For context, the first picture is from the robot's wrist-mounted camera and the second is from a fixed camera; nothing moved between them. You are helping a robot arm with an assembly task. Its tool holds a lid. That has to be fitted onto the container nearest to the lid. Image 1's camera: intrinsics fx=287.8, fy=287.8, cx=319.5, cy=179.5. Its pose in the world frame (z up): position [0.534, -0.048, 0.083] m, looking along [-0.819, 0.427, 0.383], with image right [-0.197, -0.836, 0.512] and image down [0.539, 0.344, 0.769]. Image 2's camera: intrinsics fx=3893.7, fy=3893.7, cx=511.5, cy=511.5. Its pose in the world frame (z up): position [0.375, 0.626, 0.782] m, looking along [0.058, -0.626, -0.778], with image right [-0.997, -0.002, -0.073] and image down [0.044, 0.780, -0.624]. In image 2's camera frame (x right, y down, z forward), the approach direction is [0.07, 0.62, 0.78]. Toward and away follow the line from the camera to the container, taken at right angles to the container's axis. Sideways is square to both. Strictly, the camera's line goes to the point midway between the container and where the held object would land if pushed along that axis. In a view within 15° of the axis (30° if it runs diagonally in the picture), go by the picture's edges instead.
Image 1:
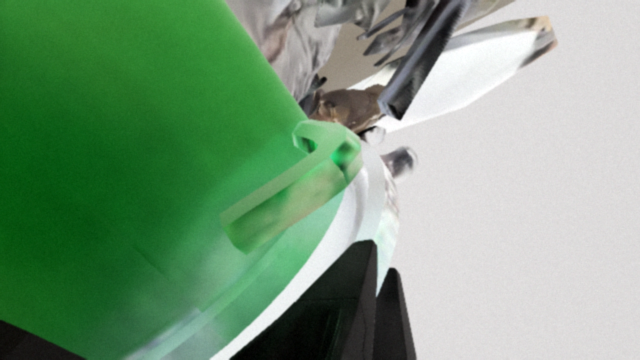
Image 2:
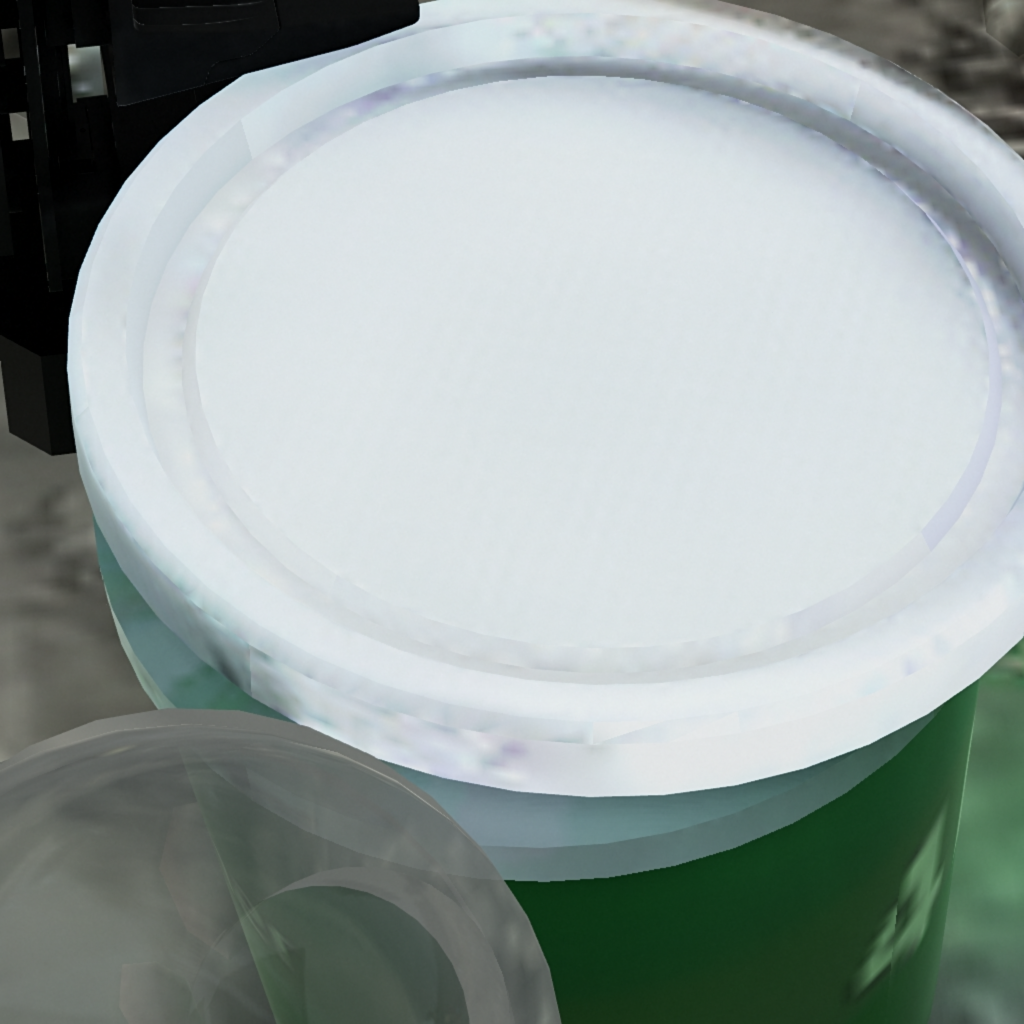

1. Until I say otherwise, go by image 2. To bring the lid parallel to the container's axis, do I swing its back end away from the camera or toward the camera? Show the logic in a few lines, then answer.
If it were straight, the lid would be seen about 41° from end-on
It's seen about 44° from end-on
Its back end leans 44 - 41 = 3° away from the camera, so its leading end points toward the camera
So: Toward
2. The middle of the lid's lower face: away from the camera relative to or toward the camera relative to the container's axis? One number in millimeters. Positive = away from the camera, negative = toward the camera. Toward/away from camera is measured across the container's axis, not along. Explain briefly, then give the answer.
Image 2: leading end at (590, 385), container at (553, 459)
Image 1: leading end at (242, 240), container at (215, 237)
Let g be the gap along the axis, d the offset away from image 2's camera, and s the offset to the right in image 2
s ≈ 9.1 mm
In image 2 it looks 14.6 mm out along the axis: 0.64 g + 0.77 d - 0.01 s = 14.6
In image 1 it looks 13.7 mm out along the axis: 0.95 g + 0.27 d - 0.19 s = 13.7
Solving: g = 14.2 mm, d = 7.3 mm
So: 7.3
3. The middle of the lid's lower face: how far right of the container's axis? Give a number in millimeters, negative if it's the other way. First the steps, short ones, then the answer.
Leading end at (590, 385), container at (553, 459)
Gap along the axis ≈ 14.3 mm
Pushed straight on, it lands at (594, 429)
Its miss has a component of 43.2 px right
Scale that way ≈ 4.73 px/mm
Offset = 43.2 / 4.73 = 9.1 mm
So: 9.1
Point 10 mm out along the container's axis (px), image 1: (225, 247)
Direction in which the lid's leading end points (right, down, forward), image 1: [-0.57, -0.70, -0.44]
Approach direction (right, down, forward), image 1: [-0.51, -0.77, -0.38]
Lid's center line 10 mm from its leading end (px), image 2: (592, 352)
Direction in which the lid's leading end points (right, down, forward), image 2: [-0.02, 0.66, 0.75]
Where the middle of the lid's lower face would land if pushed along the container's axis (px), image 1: (229, 225)
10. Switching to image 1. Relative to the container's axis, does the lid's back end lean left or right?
Right
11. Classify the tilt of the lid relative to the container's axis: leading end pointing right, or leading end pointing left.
Left
